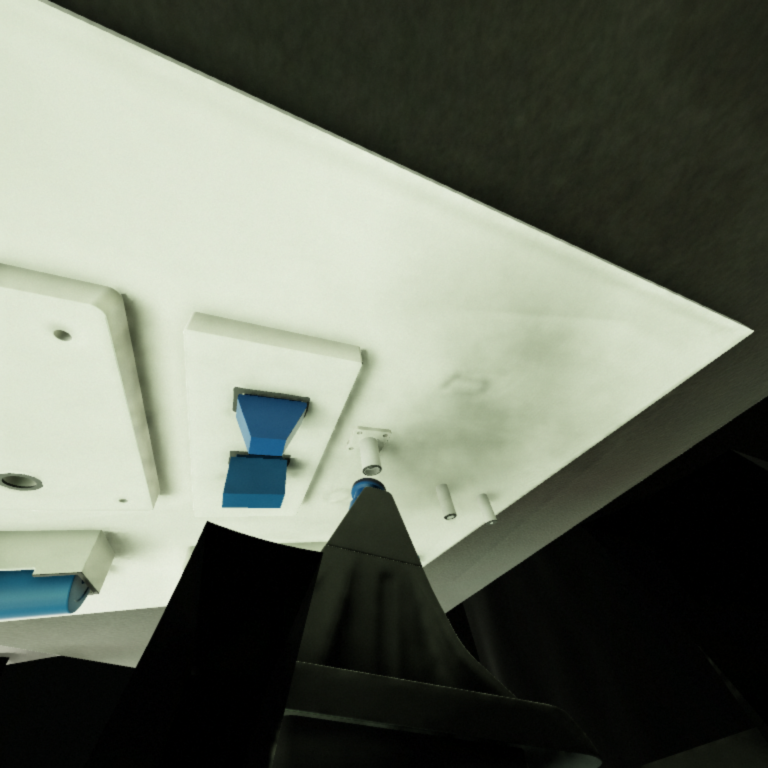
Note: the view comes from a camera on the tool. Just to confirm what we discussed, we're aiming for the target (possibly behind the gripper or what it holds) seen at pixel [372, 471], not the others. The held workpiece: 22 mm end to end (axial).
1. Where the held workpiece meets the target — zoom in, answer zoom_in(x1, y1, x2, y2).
zoom_in(330, 440, 430, 540)
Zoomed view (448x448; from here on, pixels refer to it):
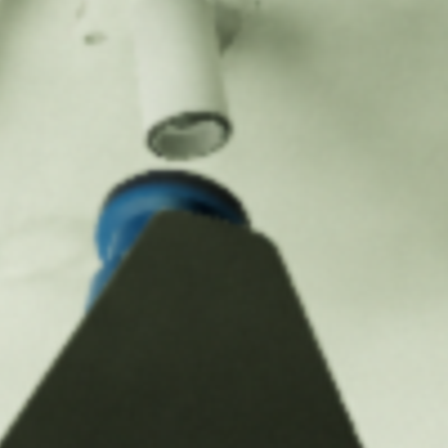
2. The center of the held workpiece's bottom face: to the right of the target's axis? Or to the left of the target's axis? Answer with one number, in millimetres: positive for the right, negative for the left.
-2
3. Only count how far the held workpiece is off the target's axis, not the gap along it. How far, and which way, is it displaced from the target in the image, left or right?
2 mm left
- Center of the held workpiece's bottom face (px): (175, 222)
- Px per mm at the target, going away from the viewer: 5.2
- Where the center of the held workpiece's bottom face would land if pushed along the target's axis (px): (167, 157)
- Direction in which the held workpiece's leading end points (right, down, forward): [0.08, -0.46, 0.88]
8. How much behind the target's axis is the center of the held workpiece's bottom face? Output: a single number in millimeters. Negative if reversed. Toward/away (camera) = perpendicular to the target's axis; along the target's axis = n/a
3
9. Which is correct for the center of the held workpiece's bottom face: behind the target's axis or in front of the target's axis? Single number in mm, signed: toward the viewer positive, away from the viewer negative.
-3
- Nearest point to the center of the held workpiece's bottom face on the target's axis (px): (198, 205)
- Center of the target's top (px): (189, 139)
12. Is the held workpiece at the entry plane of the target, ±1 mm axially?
No
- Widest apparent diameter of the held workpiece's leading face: 153 px
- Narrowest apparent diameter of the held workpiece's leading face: 109 px
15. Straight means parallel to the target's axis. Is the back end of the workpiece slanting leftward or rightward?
It slants leftward.
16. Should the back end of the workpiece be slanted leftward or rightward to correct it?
It should be slanted rightward.
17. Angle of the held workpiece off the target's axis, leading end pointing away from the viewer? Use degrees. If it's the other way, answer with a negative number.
19
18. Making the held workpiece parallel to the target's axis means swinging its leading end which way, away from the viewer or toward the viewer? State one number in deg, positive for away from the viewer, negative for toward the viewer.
-19
